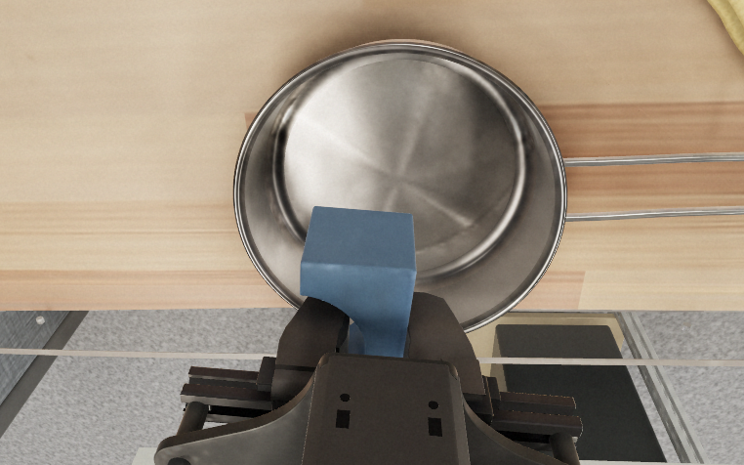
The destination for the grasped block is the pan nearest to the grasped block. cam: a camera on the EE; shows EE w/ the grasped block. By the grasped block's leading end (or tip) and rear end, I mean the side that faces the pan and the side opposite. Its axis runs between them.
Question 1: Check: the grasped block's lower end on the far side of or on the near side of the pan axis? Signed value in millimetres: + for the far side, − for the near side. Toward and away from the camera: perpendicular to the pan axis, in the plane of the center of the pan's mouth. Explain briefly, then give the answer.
Leading end at [356, 291], pan at [395, 216]
Gap along the axis ≈ 1.8 mm
Pushed straight in, it lands at [356, 288]
Its miss has a component of 74.6 px to the far side
Scale that way ≈ 2.7 px/mm
Offset = 74.6 / 2.7 = 27.6 mm
Final answer: 27.6
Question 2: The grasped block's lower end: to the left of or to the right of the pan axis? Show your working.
Leading end at [356, 291], pan at [395, 216]
Gap along the axis ≈ 1.8 mm
Pushed straight in, it lands at [356, 288]
Its miss has a component of 33.1 px left
Scale that way ≈ 3.19 px/mm
Offset = 33.1 / 3.19 = 10.4 mm
Final answer: Left
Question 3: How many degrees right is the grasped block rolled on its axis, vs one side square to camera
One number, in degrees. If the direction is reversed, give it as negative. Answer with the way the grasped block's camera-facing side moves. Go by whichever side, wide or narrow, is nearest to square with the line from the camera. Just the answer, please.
0
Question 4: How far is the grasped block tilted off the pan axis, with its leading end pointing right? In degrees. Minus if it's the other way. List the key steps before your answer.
Leading end at [356, 291]
20 mm back along its center line: [353, 331]
If it were straight, that would be at [351, 330]
The difference has a component of 1.4 px right
At about 3.35 px/mm, that's 1.4 / 3.35 = 0.4 mm
Its rear end leans asin(0.4 / 20) = 1° that way, so its leading end points left
Final answer: -1
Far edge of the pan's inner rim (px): [383, 336]
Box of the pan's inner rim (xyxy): [241, 52, 558, 337]
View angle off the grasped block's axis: 37°
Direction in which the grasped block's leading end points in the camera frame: [0.07, -0.60, 0.80]
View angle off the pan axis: 29°
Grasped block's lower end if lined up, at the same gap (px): [395, 219]
